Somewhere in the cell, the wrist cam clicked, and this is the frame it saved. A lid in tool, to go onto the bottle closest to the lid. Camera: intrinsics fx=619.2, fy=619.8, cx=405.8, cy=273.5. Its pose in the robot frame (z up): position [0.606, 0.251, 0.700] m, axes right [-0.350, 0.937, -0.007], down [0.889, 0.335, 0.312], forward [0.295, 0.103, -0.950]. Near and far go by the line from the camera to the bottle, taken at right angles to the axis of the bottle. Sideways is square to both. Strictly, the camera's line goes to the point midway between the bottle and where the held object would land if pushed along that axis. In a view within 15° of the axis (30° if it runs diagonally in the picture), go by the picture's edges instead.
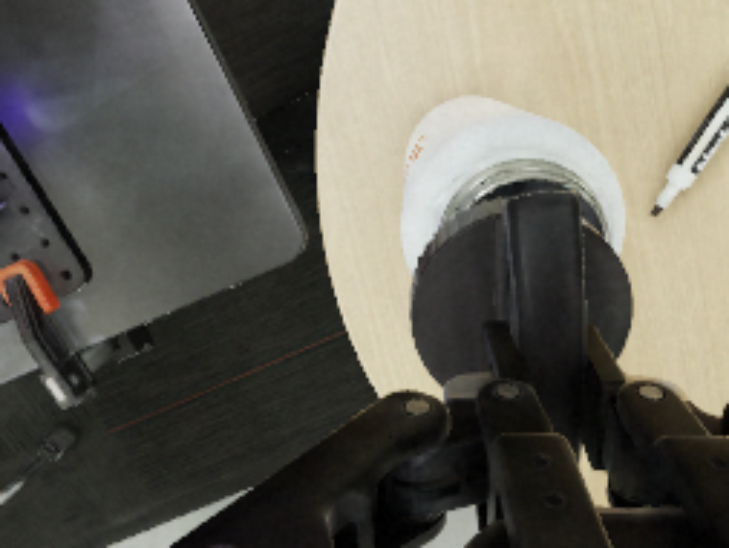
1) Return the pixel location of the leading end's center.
(511, 293)
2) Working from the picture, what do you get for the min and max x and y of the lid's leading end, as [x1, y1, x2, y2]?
[410, 194, 612, 383]
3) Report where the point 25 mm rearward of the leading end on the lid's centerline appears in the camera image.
(523, 323)
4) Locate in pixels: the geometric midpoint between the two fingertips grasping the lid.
(535, 353)
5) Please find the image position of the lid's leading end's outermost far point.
(554, 372)
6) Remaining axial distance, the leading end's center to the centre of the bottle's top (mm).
Unclear at this size: about 0 to 20 mm. A closer look would help.
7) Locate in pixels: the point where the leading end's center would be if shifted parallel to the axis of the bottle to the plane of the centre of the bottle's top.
(505, 281)
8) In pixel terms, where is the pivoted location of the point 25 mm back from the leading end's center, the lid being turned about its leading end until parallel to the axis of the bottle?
(524, 322)
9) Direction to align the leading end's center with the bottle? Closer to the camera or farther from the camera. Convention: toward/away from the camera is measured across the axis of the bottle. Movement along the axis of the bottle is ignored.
Closer
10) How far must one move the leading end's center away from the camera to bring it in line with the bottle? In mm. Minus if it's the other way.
-4.6
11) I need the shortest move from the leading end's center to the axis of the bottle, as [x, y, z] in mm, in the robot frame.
[-11.6, 3.8, 0.0]
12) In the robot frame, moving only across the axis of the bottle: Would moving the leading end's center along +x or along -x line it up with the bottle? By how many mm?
11.6 mm -x
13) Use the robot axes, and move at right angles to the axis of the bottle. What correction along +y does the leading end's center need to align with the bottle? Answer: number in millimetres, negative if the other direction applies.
3.8
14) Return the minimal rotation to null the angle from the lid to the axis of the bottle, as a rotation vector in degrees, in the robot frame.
[0, -1, 0]
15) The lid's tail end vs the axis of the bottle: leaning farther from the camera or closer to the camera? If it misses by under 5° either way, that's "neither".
neither
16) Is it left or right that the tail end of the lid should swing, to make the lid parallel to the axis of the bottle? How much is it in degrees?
1° right
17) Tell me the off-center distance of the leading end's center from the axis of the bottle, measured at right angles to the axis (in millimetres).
12.2
